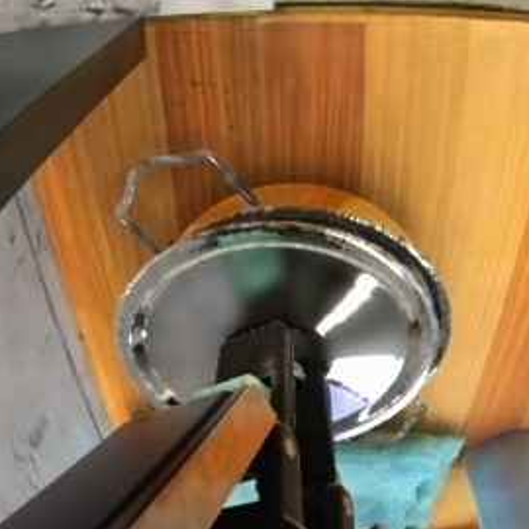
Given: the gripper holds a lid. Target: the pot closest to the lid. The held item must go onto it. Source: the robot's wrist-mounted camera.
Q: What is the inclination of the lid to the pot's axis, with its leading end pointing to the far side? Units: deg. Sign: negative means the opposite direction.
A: 0
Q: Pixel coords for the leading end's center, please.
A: (275, 352)
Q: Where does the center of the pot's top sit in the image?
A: (293, 344)
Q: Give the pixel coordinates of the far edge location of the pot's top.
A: (285, 435)
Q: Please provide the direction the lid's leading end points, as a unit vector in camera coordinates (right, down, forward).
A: [0.09, -0.55, 0.83]
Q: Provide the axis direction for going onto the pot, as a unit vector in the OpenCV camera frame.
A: [0.11, -0.55, 0.83]
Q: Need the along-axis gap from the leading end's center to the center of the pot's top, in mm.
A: 3.6 mm
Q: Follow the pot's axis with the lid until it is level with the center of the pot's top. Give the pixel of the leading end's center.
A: (276, 343)
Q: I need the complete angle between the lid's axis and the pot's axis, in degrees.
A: 1°
